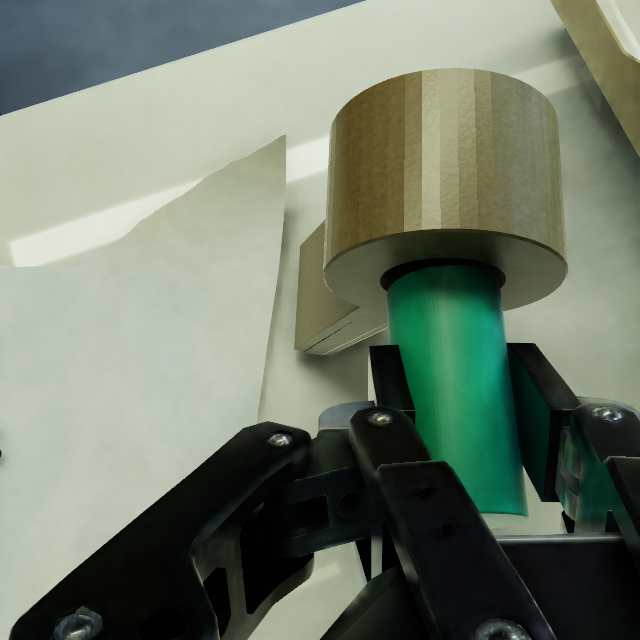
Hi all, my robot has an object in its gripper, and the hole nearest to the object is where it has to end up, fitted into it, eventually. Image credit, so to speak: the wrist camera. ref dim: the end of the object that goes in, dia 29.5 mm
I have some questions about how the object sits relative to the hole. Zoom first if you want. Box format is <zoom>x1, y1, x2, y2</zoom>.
<zoom>290, 160, 640, 510</zoom>
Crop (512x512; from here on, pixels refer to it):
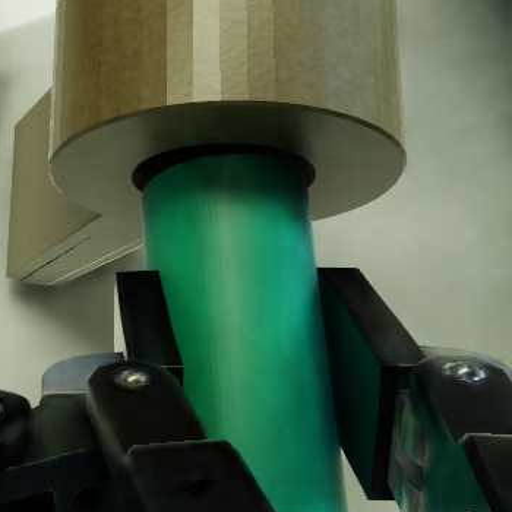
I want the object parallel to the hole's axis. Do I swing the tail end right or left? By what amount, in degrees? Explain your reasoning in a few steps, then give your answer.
Leading end at [222, 191]
30 mm back along its center line: [238, 353]
If it were straight, that would be at [224, 358]
The difference has a component of 14.3 px right
At about 6.05 px/mm, that's 14.3 / 6.05 = 2.4 mm
Its tail end leans asin(2.4 / 30) = 5° that way, so its leading end points left
Answer: Left, 5°
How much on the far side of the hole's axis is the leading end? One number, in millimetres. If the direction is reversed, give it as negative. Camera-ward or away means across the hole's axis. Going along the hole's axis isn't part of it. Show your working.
Leading end at [222, 191], hole at [222, 178]
Gap along the axis ≈ 2.6 mm
Pushed straight in, it lands at [222, 178]
Its miss has a component of 0.0 px towards the camera
Scale that way ≈ 1.99 px/mm
Offset = 0.0 / 1.99 = 0.0 mm
Answer: 0.0
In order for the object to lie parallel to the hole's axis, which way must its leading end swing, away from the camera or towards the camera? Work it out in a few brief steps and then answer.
Leading end at [222, 191]
30 mm back along its center line: [238, 353]
If it were straight, that would be at [224, 358]
The difference has a component of 3.6 px towards the camera
At about 1.14 px/mm, that's 3.6 / 1.14 = 3.2 mm
Its tail end leans asin(3.2 / 30) = 6° that way, so its leading end points away from the camera
Answer: Towards
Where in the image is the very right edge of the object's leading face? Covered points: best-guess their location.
[306, 184]
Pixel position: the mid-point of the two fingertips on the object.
[233, 326]
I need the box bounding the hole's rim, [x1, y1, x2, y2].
[131, 143, 315, 208]
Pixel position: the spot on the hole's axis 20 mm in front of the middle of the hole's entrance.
[223, 286]
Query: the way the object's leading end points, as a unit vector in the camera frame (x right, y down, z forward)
[-0.02, -0.91, 0.41]
